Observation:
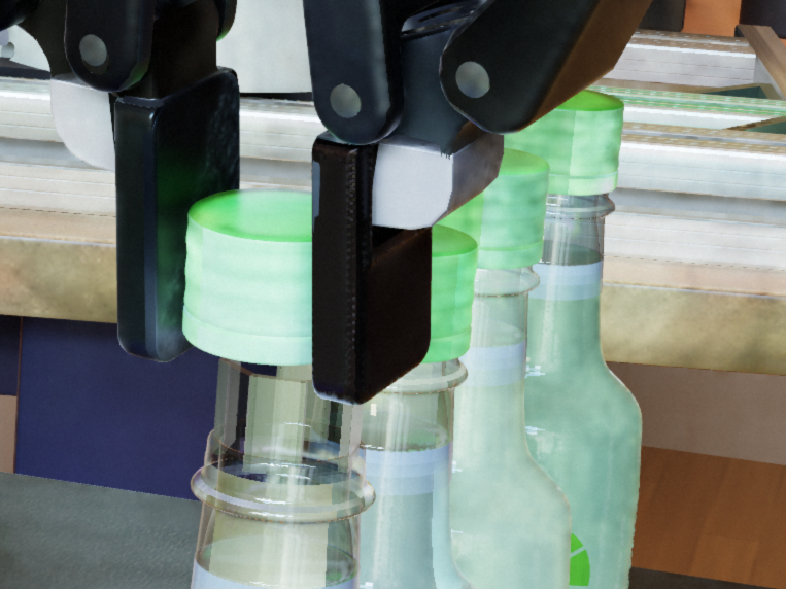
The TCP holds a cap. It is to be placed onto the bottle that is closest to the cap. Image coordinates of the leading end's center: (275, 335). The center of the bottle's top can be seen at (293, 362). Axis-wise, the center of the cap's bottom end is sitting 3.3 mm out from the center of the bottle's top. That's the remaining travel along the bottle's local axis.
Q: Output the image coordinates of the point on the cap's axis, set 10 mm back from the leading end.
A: (279, 266)
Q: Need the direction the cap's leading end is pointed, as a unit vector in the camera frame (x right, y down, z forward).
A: [-0.06, 0.95, 0.32]
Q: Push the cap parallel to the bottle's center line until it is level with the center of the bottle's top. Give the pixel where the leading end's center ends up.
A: (274, 358)
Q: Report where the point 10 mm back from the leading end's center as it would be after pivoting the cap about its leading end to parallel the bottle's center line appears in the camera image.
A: (281, 265)
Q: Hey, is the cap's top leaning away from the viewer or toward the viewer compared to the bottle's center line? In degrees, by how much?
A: toward, 4 degrees
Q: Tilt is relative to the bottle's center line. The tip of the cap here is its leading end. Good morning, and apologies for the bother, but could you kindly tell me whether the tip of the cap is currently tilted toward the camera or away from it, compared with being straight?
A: Away
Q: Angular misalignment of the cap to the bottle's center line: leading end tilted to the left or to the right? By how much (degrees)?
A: right, 2 degrees
